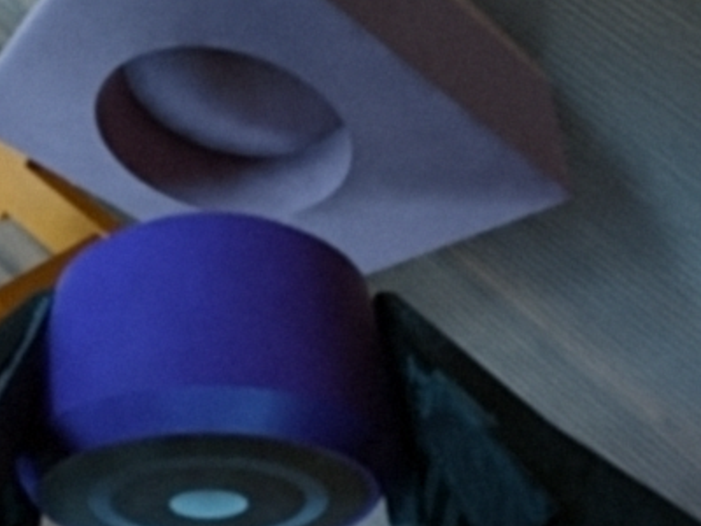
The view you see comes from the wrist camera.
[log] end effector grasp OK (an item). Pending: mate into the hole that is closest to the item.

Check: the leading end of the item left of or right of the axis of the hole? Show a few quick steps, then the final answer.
Leading end at x=214, y=296, hole at x=219, y=143
Gap along the axis ≈ 28.8 mm
Pushed straight in, it lands at x=248, y=147
Its miss has a component of 28.9 px right
Scale that way ≈ 5.43 px/mm
Offset = 28.9 / 5.43 = 5.3 mm
Answer: right
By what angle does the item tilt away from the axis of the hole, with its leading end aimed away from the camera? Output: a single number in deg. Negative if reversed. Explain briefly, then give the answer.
If it were straight, the item would be seen about 66° from end-on
It's seen about 58° from end-on
Its tail end leans 66 - 58 = 8° towards the camera, so its leading end points away from the camera
Answer: 8
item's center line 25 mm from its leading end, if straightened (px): x=170, y=488
